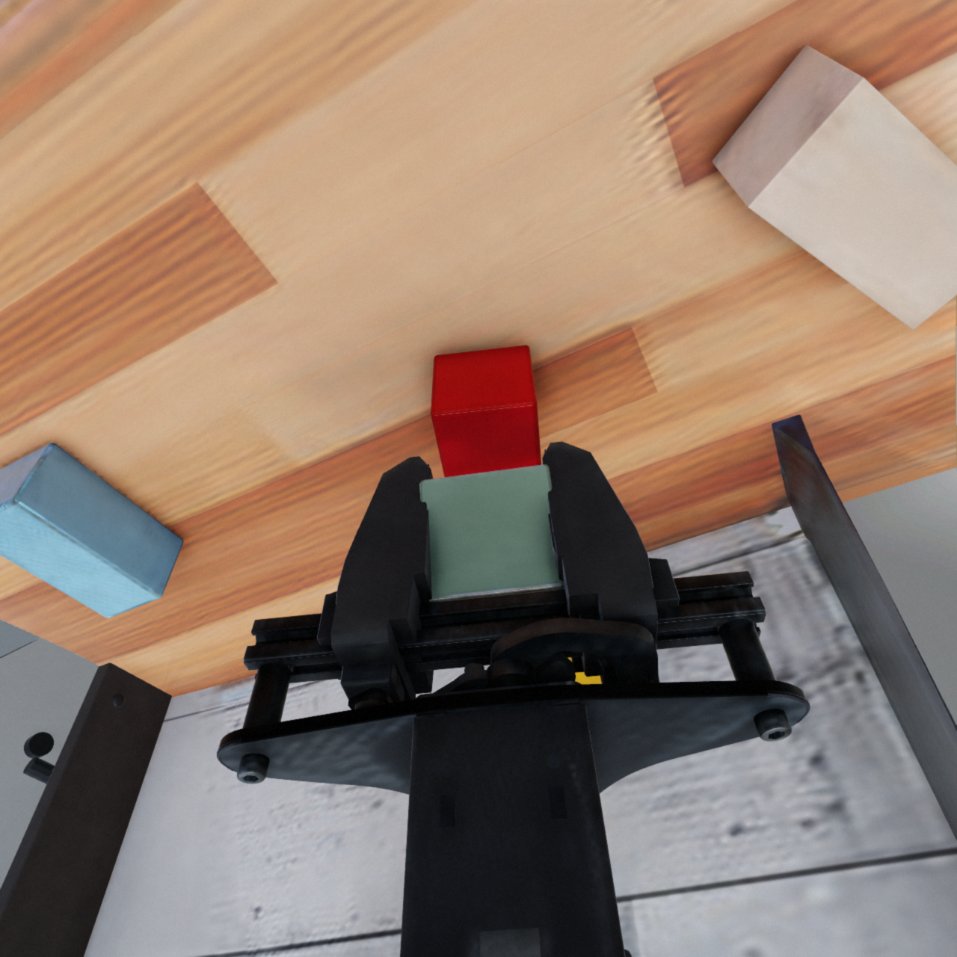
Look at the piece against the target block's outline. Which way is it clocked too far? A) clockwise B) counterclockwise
B
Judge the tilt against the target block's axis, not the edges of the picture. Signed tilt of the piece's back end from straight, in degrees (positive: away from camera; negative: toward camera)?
+18°
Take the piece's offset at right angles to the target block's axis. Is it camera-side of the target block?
Yes.
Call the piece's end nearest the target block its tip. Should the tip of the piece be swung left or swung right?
It should be swung right.
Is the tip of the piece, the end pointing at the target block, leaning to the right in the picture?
No
